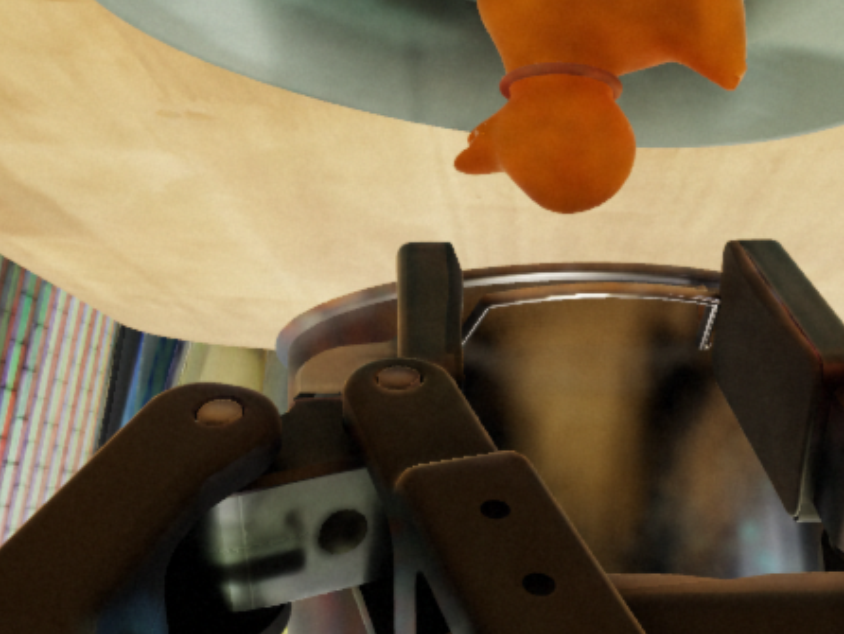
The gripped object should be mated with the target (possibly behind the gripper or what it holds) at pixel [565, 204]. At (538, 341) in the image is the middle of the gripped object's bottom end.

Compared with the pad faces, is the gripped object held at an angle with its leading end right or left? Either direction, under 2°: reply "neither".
neither
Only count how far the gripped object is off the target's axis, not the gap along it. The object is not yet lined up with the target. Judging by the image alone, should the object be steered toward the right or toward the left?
Toward the right
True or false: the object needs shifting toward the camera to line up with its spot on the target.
True
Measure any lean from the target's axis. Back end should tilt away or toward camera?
away
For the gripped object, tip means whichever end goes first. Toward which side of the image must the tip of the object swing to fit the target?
Right
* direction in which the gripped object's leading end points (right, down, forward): [-0.02, -0.95, 0.31]
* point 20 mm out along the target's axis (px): (558, 315)
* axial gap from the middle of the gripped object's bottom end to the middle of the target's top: 23 mm
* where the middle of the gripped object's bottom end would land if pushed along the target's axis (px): (546, 219)
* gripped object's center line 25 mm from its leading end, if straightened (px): (529, 480)
